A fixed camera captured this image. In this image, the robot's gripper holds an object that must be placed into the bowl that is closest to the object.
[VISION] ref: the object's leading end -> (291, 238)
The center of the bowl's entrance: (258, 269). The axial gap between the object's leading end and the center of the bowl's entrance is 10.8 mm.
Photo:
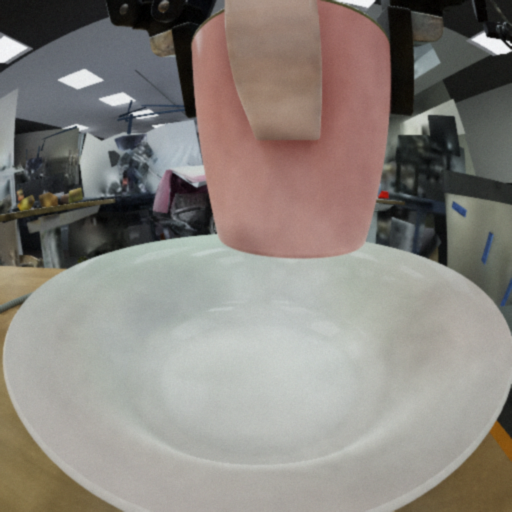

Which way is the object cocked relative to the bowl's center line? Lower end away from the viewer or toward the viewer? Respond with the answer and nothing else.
away
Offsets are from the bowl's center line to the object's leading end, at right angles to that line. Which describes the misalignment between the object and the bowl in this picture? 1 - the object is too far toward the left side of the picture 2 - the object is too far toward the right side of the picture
2
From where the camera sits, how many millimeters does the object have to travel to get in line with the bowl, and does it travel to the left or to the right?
11.3 mm, to the left
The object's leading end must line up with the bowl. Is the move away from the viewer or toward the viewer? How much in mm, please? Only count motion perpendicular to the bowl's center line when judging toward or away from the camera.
toward, 1.5 mm
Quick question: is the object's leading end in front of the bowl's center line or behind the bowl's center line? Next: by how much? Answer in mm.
behind, 1.5 mm
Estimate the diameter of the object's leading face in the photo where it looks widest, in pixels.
146 px
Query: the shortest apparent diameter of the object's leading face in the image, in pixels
36 px
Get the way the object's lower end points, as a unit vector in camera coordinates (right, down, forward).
[0.01, 0.95, 0.30]
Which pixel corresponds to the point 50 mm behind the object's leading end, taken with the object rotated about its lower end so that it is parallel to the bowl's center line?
(291, 94)
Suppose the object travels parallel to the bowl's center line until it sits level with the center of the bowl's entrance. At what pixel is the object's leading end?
(290, 268)
